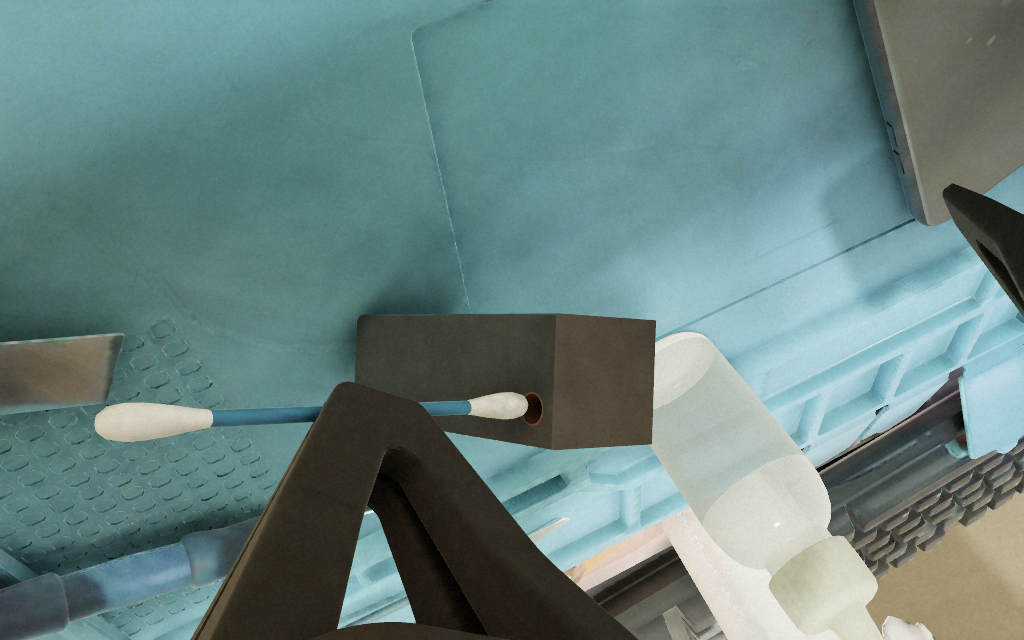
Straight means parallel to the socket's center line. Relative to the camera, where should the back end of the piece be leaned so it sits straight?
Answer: Away from the camera

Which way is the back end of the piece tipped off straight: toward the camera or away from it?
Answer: The back end is tipped toward the camera.

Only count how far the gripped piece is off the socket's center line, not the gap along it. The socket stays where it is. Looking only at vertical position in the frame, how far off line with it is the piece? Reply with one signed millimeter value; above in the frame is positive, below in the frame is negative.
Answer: +0.7 mm
